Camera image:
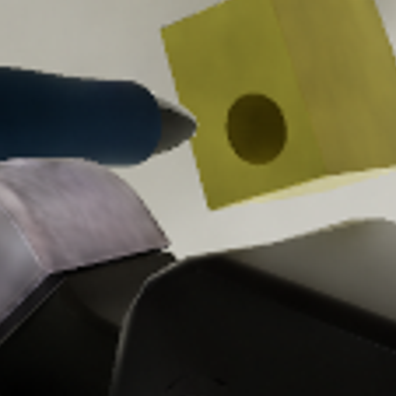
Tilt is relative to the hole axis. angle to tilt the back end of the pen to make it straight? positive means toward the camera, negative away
-3°
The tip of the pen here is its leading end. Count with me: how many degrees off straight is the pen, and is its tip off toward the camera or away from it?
3 degrees, away from the camera.
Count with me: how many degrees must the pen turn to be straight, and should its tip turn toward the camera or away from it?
3 degrees, toward the camera.
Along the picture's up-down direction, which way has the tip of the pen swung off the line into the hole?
Downward
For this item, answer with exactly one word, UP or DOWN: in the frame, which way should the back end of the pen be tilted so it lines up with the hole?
DOWN
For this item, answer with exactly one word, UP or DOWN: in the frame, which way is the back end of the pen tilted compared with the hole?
UP
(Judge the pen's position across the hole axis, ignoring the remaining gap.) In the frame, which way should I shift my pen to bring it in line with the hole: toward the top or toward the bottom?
bottom
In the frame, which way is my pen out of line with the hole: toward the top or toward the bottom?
top
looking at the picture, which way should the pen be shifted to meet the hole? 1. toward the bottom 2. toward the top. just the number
1
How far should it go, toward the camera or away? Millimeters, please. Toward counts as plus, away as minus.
-5.9 mm
